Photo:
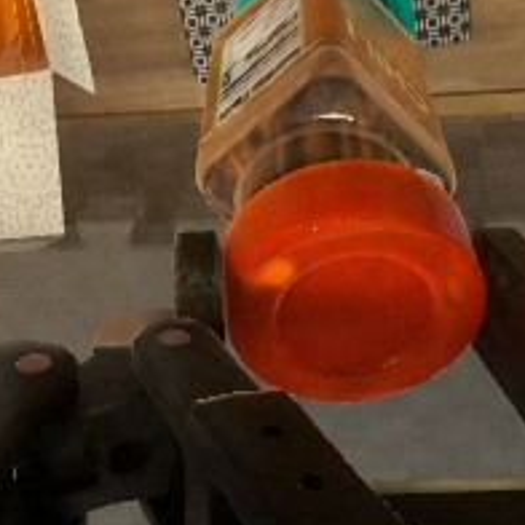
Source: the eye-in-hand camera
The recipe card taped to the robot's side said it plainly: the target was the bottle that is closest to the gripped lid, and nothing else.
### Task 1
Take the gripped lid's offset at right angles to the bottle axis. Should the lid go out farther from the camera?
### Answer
Yes
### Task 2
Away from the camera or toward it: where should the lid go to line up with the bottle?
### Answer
Away from it
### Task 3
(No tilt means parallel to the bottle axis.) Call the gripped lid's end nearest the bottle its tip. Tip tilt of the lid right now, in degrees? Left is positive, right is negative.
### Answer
+5°
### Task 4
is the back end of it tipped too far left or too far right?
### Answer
right
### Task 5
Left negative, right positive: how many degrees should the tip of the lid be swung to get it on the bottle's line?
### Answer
5°
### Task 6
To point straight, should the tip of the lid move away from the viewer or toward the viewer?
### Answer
away
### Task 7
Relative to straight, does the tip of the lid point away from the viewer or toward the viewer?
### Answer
toward
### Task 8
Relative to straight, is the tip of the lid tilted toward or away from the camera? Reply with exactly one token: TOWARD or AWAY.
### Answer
TOWARD
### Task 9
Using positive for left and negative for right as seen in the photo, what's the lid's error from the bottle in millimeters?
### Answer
-2 mm
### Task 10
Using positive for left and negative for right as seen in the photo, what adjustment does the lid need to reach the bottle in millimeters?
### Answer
+2 mm
